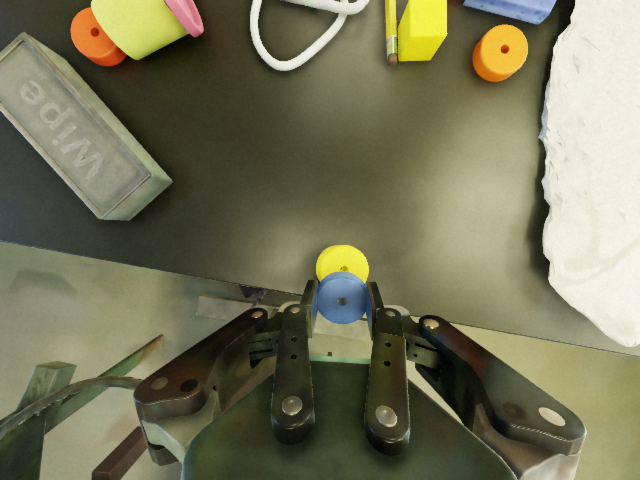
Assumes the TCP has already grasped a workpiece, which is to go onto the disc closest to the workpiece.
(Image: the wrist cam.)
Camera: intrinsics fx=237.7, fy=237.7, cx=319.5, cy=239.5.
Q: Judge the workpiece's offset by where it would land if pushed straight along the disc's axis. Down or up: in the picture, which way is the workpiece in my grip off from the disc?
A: down

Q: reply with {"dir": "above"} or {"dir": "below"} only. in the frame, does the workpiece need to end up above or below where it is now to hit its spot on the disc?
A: {"dir": "above"}

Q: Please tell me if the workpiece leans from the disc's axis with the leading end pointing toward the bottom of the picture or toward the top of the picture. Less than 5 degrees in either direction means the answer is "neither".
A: up
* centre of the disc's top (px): (344, 270)
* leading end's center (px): (341, 293)
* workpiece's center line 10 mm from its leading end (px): (341, 300)
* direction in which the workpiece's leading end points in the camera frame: [0.09, -0.25, 0.96]
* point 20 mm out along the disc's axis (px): (347, 276)

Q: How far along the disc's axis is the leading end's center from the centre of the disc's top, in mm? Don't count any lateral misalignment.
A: Hard to tell from nearly end-on: probably 0 to 15 mm. A side view would settle it.
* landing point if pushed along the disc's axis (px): (341, 292)
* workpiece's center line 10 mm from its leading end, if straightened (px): (343, 298)
